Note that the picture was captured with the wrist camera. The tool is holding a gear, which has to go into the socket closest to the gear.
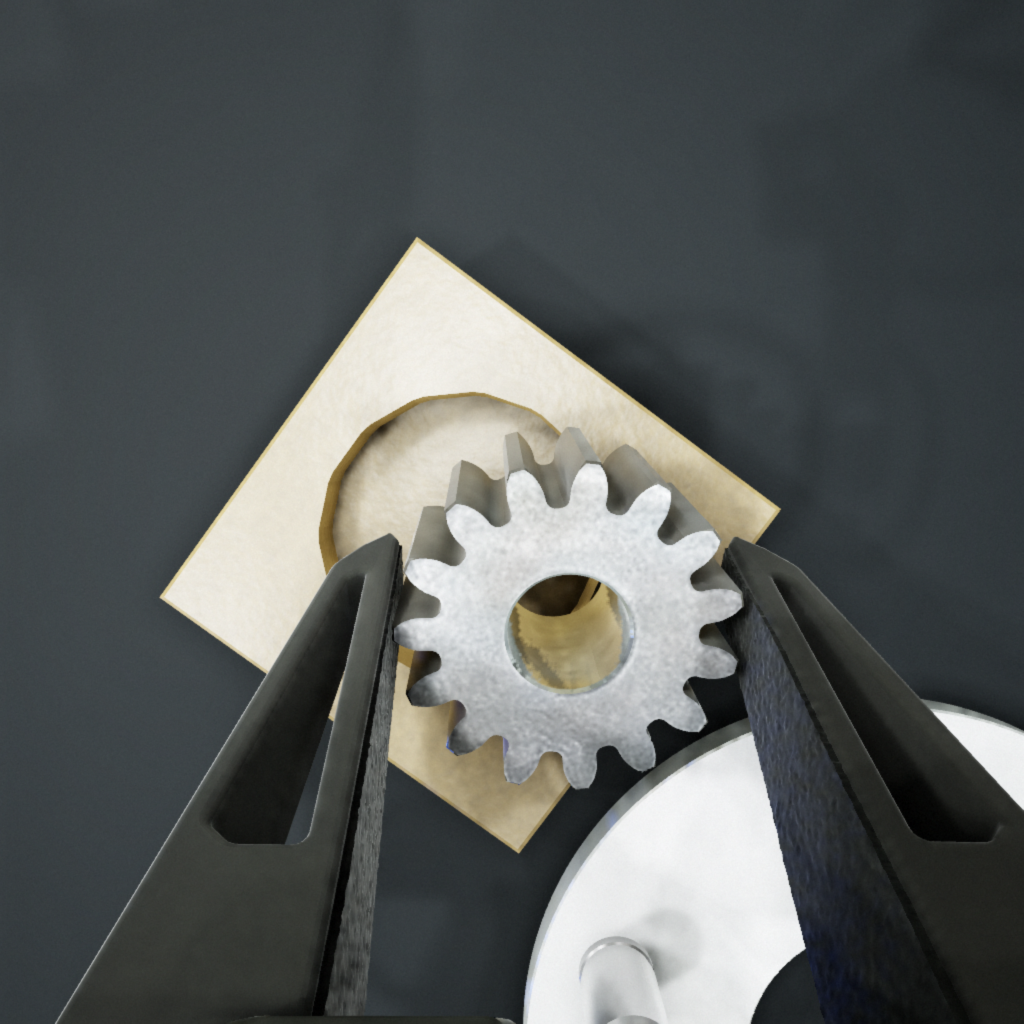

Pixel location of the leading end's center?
[553, 568]
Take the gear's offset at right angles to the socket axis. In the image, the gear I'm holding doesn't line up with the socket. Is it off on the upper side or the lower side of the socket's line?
lower
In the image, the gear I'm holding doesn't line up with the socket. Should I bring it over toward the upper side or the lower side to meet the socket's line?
upper
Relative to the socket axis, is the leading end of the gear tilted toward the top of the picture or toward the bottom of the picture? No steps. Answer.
up
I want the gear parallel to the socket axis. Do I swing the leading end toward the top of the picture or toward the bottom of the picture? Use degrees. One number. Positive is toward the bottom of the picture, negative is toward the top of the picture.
10
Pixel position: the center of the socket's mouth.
[463, 536]
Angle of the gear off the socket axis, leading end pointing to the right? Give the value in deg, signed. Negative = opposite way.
-1
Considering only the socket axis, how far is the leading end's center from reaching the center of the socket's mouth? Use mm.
Hard to tell when looking along the axis: probably 0 to 9 mm. A look from the side would help.
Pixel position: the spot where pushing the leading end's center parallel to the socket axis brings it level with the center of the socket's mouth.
[551, 562]
